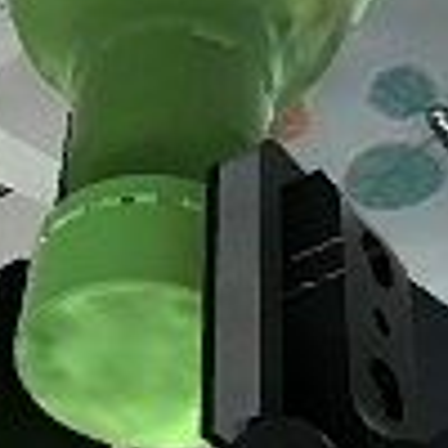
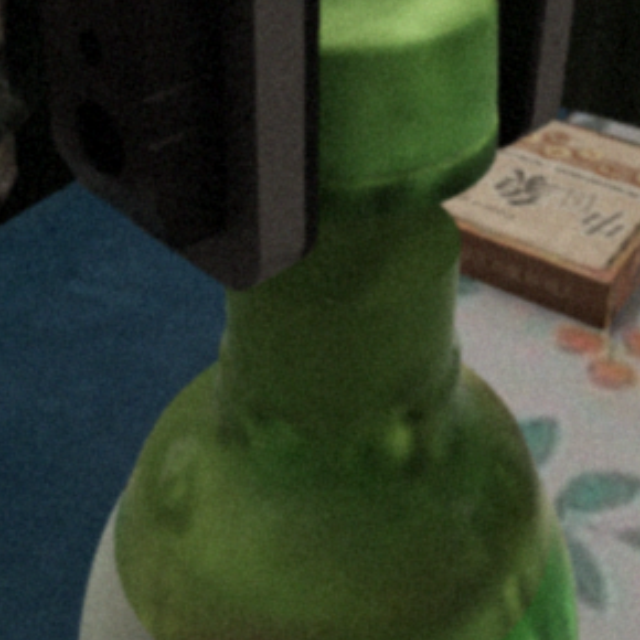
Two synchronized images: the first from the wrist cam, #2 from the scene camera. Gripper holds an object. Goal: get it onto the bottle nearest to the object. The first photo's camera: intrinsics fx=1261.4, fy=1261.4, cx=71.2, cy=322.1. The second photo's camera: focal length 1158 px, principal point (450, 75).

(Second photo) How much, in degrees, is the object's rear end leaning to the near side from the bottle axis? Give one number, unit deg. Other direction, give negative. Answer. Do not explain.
-3

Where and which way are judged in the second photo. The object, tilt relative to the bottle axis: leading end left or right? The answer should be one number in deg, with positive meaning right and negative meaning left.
+2

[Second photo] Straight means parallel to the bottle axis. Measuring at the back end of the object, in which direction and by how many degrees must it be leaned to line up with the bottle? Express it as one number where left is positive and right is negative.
-2°

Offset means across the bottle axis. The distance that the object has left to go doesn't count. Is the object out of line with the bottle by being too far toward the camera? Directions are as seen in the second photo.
Yes
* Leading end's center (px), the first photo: (158, 268)
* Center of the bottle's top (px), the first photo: (165, 185)
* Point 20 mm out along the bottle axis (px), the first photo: (155, 310)
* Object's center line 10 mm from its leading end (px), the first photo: (150, 331)
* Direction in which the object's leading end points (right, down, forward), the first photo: [0.14, -0.75, 0.65]
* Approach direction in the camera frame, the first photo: [0.10, -0.78, 0.61]
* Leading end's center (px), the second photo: (347, 146)
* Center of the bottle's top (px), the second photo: (344, 234)
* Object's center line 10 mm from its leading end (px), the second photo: (344, 55)
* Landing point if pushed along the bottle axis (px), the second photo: (345, 244)
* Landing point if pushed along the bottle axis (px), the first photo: (164, 196)
